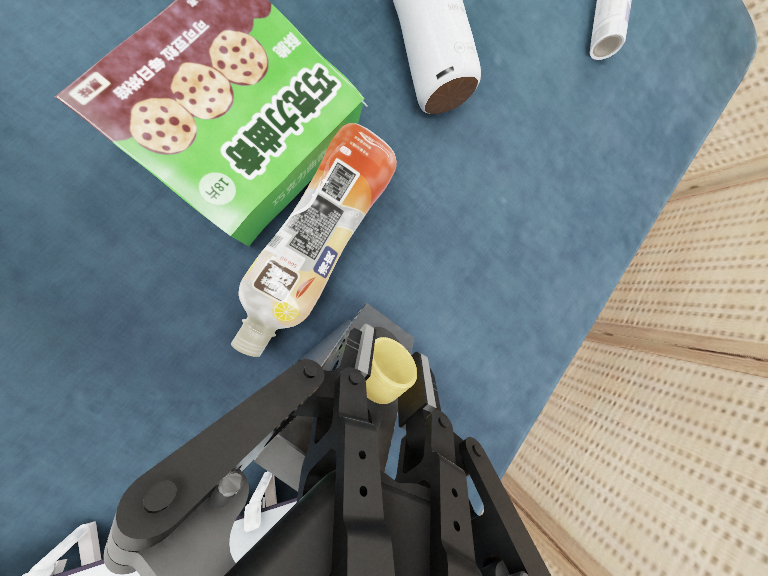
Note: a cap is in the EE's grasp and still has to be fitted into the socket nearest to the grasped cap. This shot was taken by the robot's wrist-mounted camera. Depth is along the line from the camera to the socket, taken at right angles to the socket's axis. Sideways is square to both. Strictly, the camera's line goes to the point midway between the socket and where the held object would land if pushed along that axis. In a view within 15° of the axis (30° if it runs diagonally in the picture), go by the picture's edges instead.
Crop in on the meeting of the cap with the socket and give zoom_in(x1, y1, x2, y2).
zoom_in(300, 330, 440, 470)
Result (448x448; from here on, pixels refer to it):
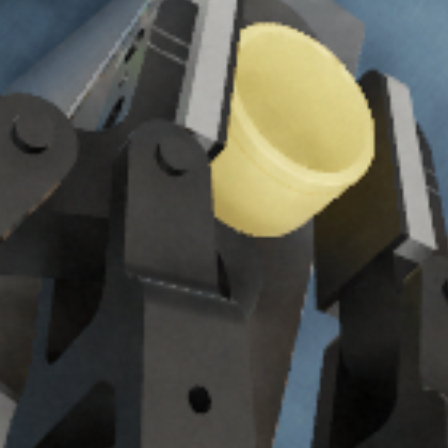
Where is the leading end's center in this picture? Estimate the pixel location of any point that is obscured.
(243, 156)
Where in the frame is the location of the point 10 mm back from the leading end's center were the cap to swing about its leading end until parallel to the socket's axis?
(274, 123)
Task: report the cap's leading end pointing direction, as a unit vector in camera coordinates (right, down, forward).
[-0.54, 0.69, 0.48]
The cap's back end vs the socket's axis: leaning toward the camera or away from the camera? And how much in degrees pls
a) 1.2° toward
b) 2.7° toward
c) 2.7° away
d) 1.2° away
b
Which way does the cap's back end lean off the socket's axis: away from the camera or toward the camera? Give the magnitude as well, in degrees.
2.7° toward
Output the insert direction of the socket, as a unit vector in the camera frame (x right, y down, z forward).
[-0.55, 0.71, 0.43]
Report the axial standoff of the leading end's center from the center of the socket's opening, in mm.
20
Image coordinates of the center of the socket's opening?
(190, 247)
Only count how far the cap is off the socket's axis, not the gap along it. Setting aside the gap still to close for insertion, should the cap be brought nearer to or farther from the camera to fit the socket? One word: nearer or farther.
nearer
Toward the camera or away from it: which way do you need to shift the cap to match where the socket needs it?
Toward
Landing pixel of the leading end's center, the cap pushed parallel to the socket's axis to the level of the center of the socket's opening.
(187, 213)
